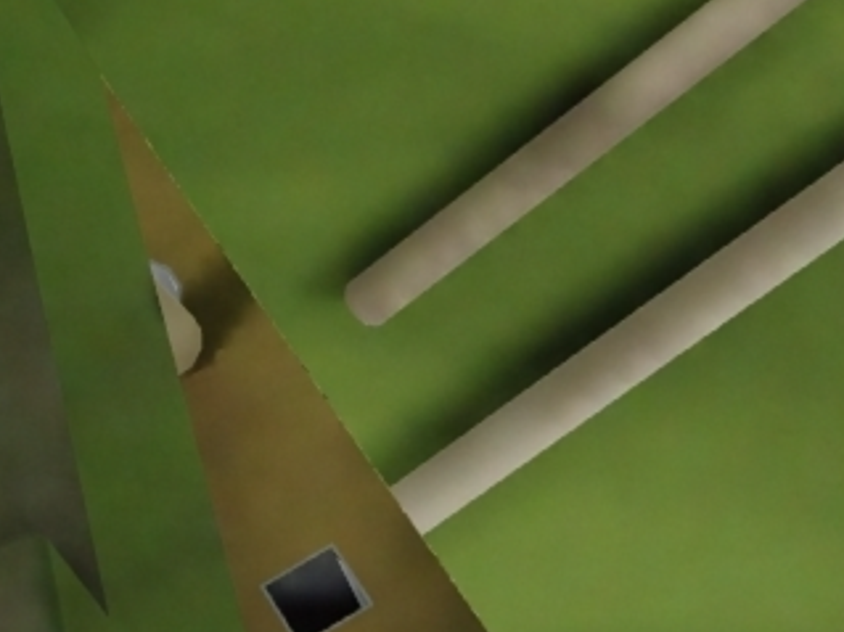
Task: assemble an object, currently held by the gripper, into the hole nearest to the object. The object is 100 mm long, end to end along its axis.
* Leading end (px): (169, 348)
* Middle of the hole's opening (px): (128, 303)
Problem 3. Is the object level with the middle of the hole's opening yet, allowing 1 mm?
Yes
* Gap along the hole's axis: 0.7 mm
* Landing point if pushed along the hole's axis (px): (173, 355)
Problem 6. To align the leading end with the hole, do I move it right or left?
Left
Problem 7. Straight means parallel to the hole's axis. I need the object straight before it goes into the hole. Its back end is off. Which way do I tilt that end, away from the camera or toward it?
Away from the camera.
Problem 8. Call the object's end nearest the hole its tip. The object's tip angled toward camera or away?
away
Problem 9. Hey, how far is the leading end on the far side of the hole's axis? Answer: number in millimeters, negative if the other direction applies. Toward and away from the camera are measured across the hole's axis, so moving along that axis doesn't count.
-4.7
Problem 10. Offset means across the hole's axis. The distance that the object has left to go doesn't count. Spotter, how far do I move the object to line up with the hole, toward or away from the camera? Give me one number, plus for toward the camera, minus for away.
-4.7 mm
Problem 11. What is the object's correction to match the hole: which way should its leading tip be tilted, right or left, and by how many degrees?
Left, 8.9 degrees
